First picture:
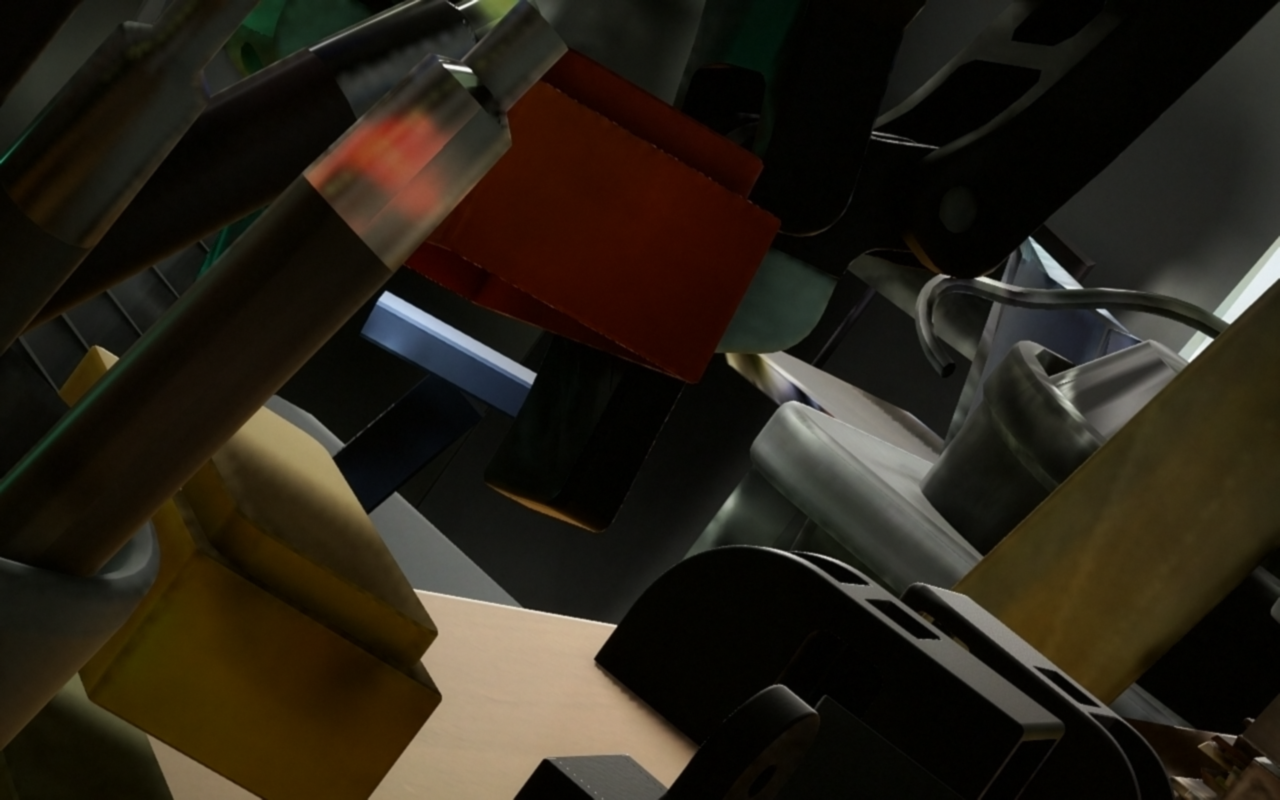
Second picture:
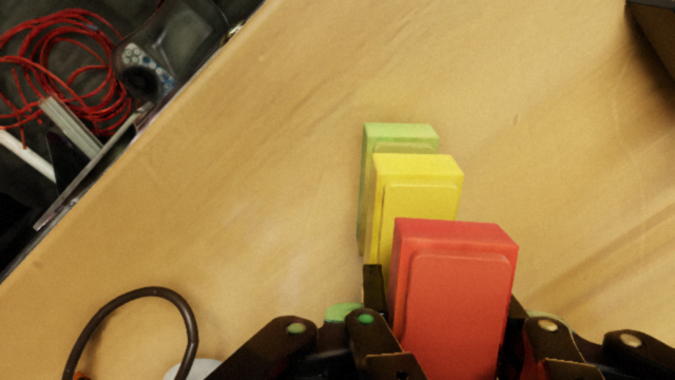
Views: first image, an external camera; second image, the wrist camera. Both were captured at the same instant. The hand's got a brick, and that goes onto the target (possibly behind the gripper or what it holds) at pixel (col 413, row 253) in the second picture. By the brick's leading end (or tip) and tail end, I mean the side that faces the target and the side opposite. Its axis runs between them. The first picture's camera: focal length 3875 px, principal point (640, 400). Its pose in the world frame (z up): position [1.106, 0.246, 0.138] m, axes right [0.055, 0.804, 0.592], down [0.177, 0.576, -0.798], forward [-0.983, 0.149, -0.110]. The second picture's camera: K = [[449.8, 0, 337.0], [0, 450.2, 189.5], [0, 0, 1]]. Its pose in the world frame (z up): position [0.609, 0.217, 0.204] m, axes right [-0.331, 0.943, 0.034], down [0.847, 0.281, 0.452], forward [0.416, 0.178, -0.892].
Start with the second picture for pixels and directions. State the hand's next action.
Swing the brick's tail end 13° further from the camera, pivoting on its leading end. Shift the brick 0.8 mm to the left and 3.1 mm nearer to the camera. Then slide it straight on.

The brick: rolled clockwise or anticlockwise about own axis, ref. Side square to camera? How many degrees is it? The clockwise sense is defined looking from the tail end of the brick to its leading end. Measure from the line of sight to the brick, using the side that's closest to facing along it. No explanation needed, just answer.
clockwise, 23°
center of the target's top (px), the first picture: (285, 476)
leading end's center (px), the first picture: (461, 277)
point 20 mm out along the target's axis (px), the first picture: (393, 328)
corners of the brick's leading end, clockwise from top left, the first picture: (249, 180), (440, 244), (698, 386), (480, 306)
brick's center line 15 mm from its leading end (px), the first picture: (526, 154)
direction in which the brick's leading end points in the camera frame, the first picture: [-0.46, 0.89, -0.05]
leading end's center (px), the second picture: (434, 311)
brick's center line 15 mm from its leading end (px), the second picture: (443, 337)
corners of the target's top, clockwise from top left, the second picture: (385, 184), (461, 185), (438, 313), (372, 312)
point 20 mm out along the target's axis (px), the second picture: (424, 287)
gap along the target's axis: 29.0 mm
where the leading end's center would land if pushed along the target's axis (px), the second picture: (417, 259)
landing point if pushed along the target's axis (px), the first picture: (304, 493)

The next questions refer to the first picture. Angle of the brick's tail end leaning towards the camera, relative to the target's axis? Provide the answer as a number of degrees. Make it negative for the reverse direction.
-10
